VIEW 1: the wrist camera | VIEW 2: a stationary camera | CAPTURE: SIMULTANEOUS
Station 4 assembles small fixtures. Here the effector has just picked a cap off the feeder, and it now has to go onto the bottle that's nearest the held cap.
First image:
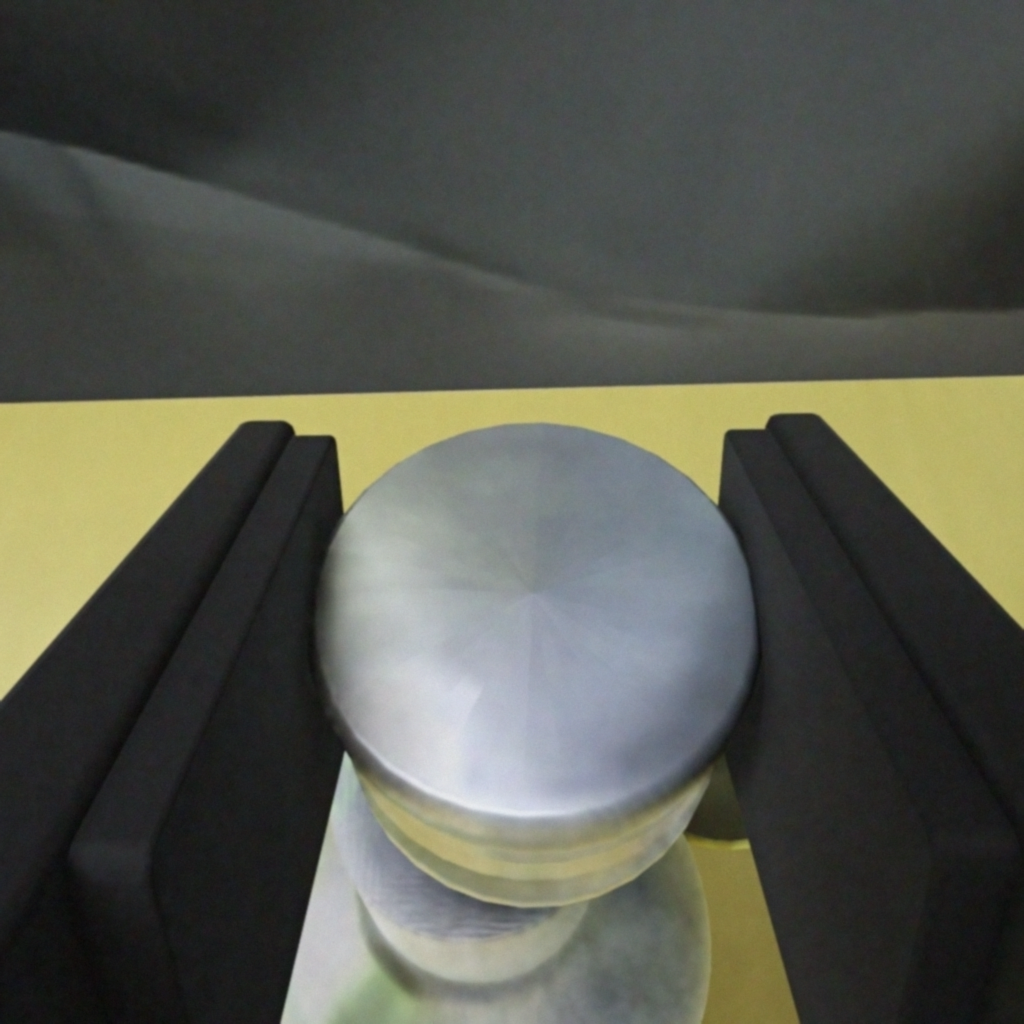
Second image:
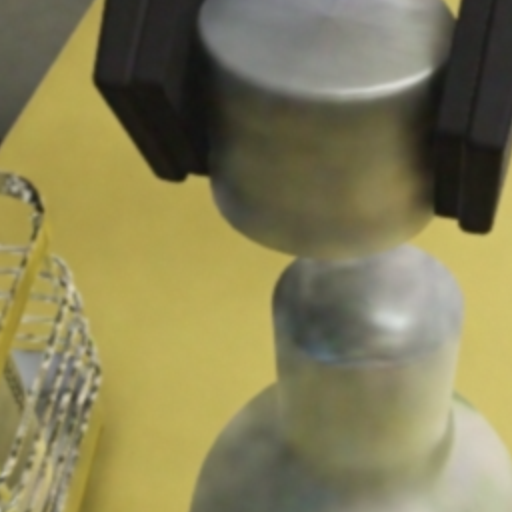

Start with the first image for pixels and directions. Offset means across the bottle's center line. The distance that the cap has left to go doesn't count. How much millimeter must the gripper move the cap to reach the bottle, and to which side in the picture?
5.9 mm to the left
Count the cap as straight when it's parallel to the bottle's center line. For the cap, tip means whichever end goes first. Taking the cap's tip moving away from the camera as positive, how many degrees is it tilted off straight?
2°
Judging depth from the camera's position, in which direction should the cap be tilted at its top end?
Away from the camera's position
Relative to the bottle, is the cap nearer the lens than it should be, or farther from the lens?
Nearer
